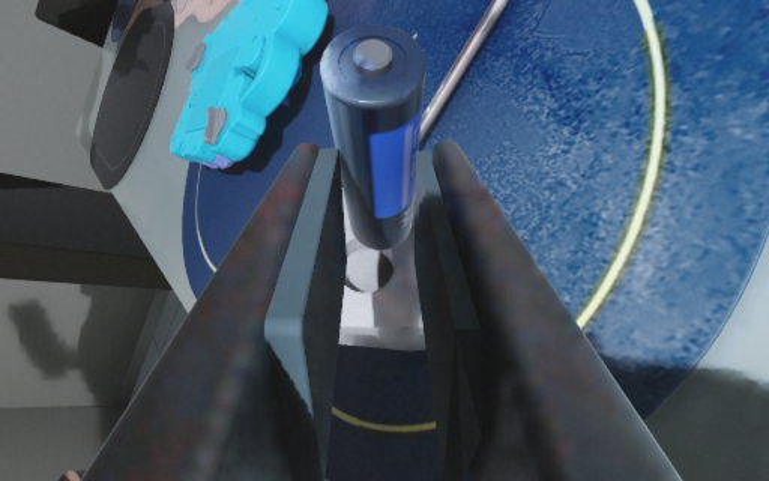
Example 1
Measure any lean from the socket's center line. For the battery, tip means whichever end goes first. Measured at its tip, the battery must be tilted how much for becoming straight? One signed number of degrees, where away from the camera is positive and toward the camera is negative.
+4°

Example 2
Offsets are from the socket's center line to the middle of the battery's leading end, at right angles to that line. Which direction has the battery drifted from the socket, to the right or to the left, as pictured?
It has drifted to the right.
